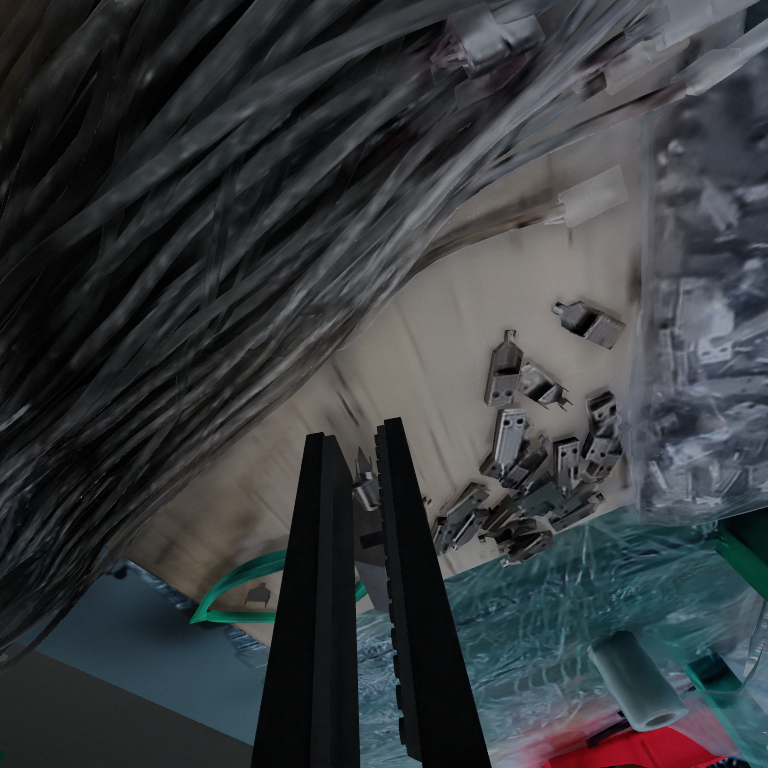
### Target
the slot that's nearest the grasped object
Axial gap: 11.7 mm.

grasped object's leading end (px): (381, 502)
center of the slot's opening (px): (377, 538)
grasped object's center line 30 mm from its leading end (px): (366, 471)
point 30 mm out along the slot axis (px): (357, 483)
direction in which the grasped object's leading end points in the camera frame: [0.14, 0.54, 0.83]
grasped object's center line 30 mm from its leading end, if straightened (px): (362, 441)
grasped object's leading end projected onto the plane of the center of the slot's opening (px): (388, 521)
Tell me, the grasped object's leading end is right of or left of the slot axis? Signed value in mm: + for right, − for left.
5.5
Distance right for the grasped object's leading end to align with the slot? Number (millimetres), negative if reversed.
-5.5
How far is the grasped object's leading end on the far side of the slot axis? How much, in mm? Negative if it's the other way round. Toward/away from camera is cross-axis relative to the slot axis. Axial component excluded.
4.6
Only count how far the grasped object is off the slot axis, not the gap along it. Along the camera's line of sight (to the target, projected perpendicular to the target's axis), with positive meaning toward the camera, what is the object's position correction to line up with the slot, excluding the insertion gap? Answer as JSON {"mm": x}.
{"mm": 4.6}
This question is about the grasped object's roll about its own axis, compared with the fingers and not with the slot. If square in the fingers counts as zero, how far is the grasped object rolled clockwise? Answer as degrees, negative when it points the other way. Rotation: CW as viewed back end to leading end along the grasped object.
-1
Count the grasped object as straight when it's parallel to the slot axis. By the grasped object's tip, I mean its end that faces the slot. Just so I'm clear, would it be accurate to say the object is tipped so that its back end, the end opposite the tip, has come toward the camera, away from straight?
Yes
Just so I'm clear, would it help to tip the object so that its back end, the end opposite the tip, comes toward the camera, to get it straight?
No
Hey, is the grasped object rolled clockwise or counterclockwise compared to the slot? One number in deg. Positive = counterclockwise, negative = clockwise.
-6
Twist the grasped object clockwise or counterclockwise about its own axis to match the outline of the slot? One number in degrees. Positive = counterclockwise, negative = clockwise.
6
